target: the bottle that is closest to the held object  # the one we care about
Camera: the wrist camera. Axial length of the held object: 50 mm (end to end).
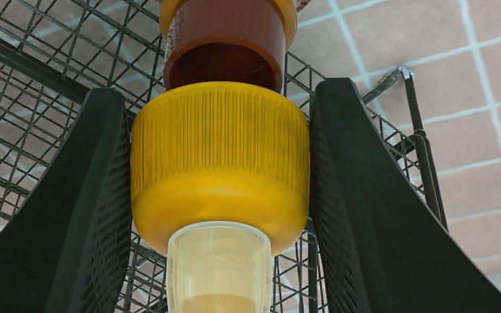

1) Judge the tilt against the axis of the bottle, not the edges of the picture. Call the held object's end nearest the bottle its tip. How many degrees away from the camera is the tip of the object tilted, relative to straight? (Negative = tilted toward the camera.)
-8.6°
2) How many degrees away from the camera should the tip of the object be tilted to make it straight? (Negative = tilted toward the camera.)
8.6°
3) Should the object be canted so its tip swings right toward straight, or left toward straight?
Right
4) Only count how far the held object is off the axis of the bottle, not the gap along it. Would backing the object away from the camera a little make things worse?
No
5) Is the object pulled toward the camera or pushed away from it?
pulled
